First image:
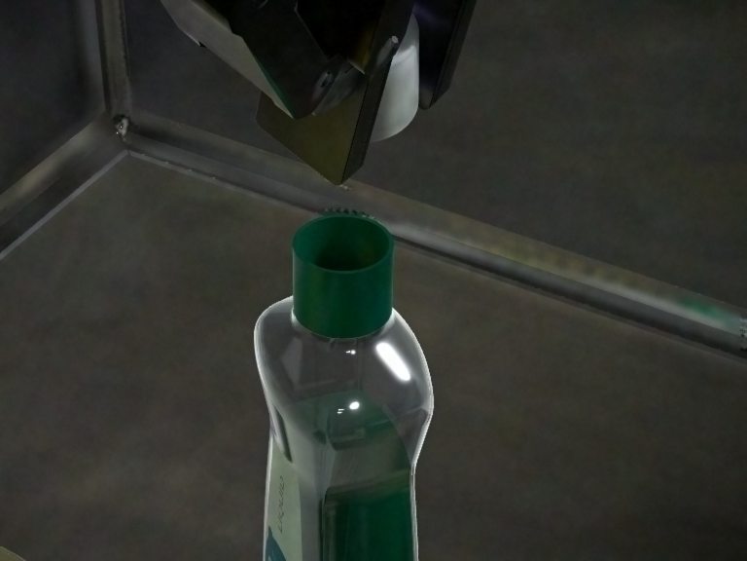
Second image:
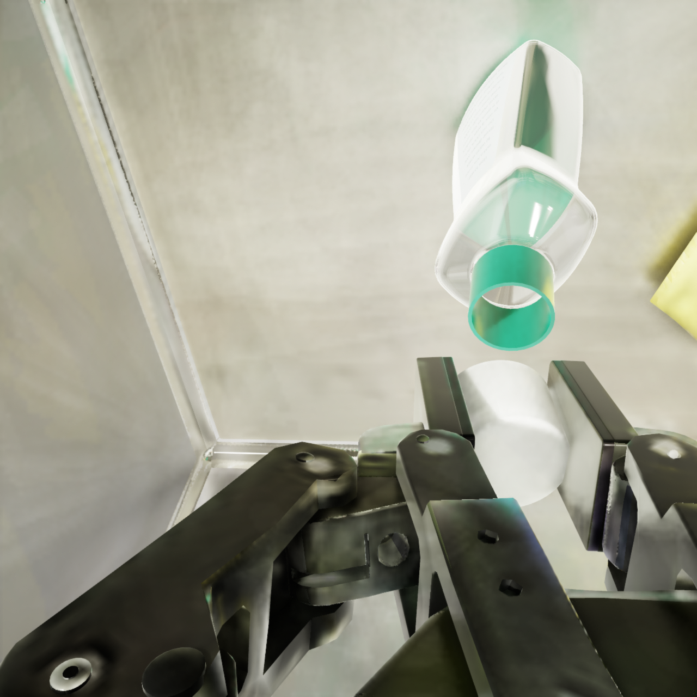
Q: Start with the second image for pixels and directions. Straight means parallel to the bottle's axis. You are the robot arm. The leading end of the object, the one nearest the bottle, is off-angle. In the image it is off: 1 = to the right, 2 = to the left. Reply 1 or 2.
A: 2

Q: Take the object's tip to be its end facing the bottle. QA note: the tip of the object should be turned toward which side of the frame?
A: Right

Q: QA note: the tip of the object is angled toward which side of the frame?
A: Left

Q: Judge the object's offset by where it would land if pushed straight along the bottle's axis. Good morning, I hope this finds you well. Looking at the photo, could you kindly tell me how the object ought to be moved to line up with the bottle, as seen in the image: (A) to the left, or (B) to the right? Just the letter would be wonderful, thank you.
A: B

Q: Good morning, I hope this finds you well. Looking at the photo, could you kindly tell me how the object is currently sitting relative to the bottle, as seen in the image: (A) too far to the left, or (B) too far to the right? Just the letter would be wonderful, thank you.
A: A

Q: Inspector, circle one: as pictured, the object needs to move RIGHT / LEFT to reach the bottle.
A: Right

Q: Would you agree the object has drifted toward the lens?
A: Yes

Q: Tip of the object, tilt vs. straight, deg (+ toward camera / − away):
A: -6°

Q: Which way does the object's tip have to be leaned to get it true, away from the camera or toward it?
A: Toward

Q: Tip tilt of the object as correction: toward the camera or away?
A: As correction, the tip should be tilted 6° toward the camera.
